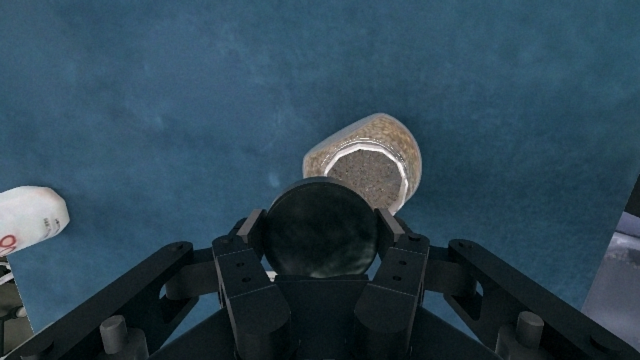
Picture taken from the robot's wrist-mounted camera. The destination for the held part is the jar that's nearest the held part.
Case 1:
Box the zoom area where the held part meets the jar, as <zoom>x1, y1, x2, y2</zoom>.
<zoom>210, 110, 460, 360</zoom>
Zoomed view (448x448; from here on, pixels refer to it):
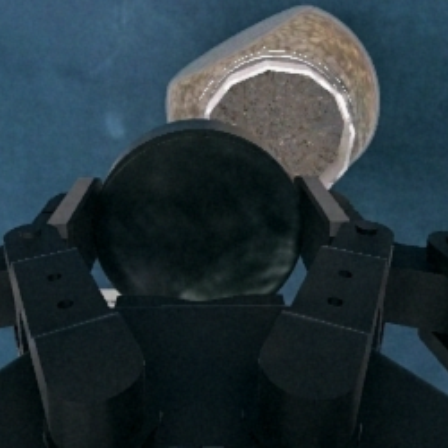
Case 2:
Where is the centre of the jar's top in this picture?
[276, 141]
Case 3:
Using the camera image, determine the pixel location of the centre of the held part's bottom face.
[197, 213]
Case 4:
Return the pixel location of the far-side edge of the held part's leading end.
[198, 299]
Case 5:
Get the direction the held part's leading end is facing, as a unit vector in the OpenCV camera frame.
[-0.01, -0.23, 0.97]
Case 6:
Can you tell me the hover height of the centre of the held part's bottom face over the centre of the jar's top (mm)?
30 mm
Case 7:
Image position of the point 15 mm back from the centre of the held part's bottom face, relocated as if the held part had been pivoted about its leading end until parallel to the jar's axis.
[193, 237]
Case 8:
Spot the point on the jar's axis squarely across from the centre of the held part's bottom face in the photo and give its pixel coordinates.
[282, 173]
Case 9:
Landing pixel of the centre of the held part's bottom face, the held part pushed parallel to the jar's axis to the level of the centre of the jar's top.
[205, 176]
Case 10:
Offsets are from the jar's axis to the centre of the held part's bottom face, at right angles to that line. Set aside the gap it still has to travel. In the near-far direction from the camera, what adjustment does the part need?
Move it nearer the camera.
